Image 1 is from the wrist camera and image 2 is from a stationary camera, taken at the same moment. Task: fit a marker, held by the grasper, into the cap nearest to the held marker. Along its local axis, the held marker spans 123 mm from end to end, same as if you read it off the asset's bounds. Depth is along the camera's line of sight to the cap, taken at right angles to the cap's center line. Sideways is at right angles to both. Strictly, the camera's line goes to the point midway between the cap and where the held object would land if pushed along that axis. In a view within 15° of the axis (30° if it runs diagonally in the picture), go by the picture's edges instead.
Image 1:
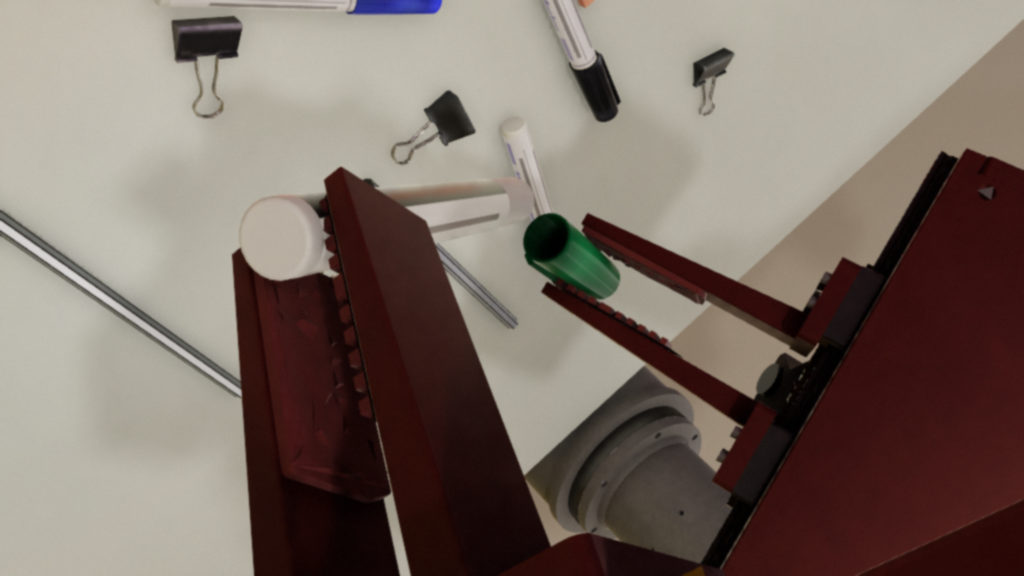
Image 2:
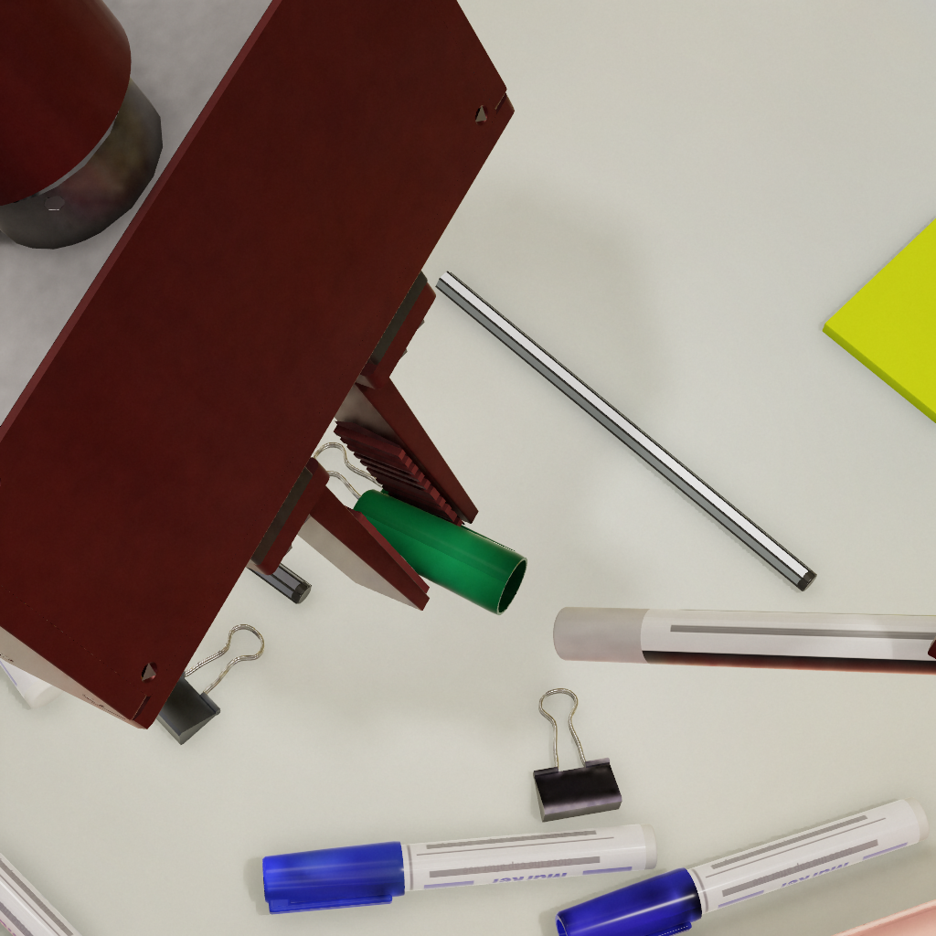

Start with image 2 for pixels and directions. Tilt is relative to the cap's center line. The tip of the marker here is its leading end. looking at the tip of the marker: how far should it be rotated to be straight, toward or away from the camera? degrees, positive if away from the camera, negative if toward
-18°
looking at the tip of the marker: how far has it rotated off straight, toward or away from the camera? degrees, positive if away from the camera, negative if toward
+18°
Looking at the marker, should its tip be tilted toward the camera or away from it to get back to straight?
toward
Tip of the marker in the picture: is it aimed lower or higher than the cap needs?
lower
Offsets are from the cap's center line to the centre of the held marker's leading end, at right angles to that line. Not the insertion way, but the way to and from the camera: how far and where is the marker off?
5.1 mm too far from the camera
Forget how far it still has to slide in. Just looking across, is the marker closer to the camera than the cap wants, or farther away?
farther away
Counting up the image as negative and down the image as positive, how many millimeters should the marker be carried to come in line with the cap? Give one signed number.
-4.8 mm
